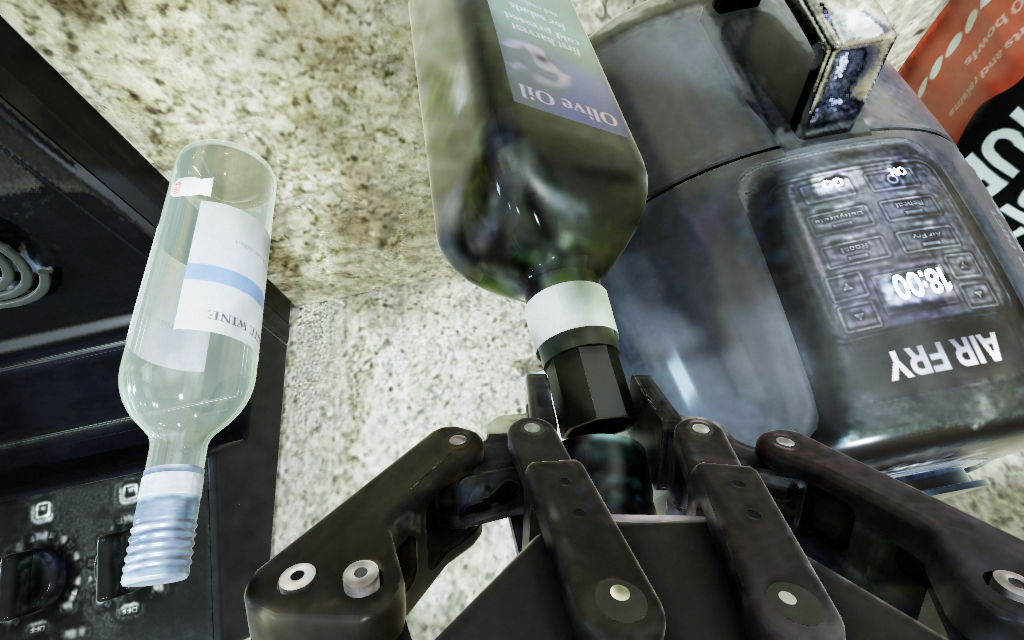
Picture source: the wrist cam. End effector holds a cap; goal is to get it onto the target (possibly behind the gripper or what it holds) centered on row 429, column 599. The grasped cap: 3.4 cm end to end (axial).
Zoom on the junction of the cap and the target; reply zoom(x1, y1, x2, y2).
zoom(510, 360, 680, 530)
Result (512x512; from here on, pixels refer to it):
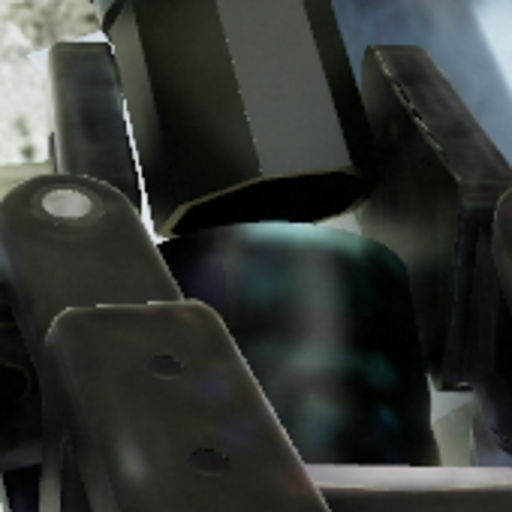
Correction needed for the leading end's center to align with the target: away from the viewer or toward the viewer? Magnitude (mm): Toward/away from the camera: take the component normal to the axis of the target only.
Away, 4.7 mm
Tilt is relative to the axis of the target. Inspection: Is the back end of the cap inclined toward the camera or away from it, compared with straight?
The back end is inclined 12° toward the camera.
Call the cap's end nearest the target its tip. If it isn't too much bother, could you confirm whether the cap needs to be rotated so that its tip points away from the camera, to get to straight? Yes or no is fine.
No
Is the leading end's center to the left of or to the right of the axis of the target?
Left
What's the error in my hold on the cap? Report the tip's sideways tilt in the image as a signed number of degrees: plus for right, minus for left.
8°
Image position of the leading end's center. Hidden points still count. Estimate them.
(257, 290)
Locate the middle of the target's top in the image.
(269, 209)
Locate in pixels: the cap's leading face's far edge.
(269, 348)
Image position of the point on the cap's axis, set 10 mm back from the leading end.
(267, 385)
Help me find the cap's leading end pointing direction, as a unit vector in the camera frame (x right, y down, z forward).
[0.01, -0.76, 0.65]
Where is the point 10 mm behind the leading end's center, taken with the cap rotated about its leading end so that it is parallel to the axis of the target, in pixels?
(282, 389)
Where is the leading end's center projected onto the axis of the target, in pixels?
(291, 292)
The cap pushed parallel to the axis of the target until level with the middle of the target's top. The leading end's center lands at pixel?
(235, 204)
